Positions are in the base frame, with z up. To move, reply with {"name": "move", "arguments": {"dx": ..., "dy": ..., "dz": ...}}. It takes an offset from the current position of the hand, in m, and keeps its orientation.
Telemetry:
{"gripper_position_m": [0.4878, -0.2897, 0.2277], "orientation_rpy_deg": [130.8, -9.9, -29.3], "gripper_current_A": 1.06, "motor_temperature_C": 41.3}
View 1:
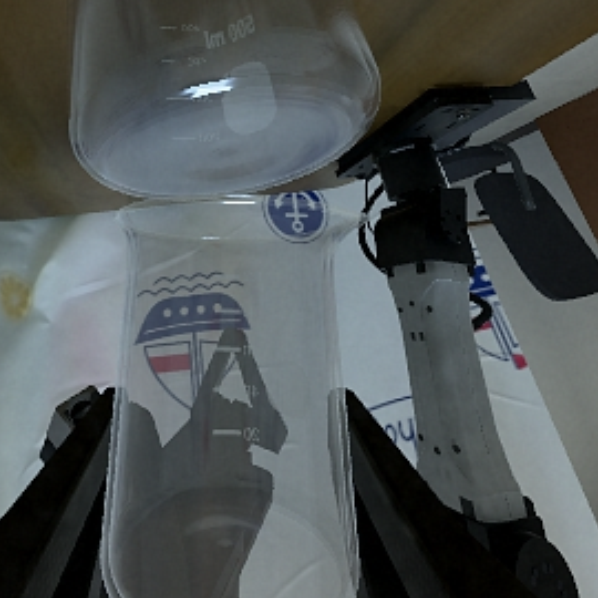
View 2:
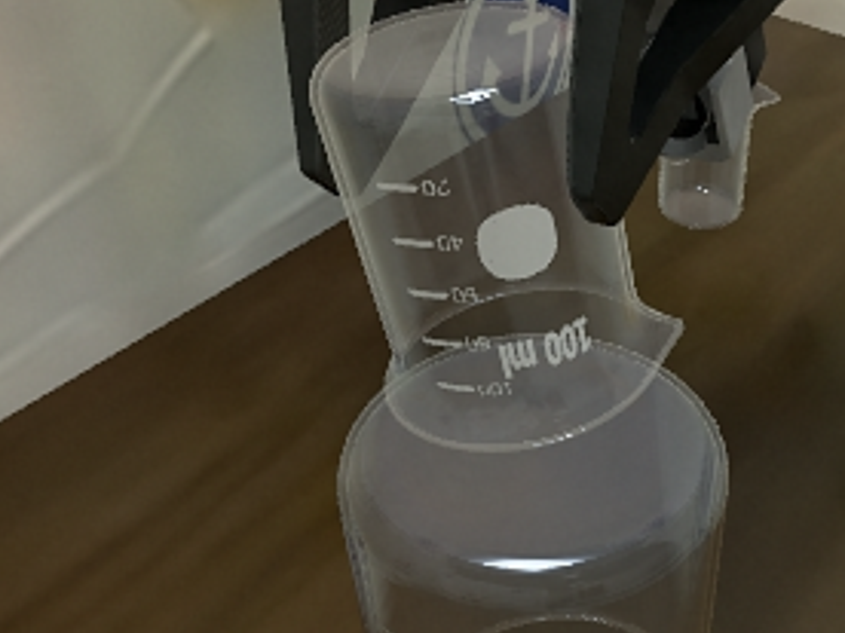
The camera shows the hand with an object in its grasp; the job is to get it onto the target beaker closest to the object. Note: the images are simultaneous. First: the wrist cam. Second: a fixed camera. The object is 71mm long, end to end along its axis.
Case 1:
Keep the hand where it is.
{"name": "move", "arguments": {"dx": 0.0000, "dy": 0.0000, "dz": 0.0000}}
